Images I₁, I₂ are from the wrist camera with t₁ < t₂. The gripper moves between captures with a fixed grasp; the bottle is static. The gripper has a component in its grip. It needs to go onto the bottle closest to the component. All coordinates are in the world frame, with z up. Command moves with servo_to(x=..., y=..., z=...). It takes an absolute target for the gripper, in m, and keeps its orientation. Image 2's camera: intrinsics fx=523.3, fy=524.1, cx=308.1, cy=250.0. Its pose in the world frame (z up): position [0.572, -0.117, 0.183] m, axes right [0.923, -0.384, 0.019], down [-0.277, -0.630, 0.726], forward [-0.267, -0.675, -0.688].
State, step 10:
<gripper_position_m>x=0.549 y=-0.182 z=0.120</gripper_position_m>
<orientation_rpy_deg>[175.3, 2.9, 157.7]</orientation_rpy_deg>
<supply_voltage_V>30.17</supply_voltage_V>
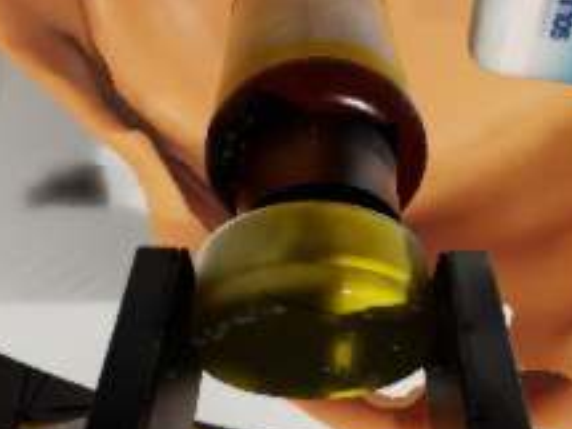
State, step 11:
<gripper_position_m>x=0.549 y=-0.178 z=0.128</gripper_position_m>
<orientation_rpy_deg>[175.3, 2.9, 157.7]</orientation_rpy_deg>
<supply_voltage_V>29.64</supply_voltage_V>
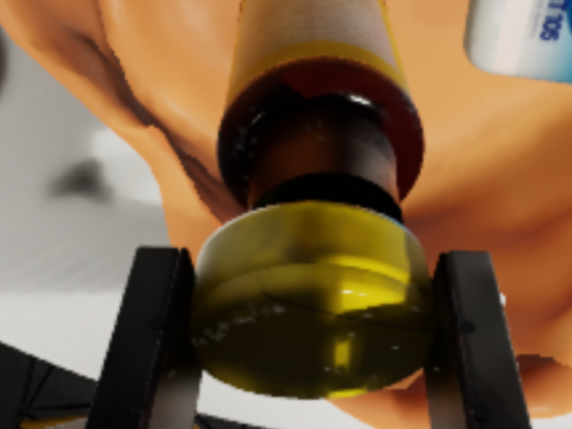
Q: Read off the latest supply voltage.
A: 29.64 V
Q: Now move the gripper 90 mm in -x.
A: servo_to(x=0.459, y=-0.178, z=0.128)
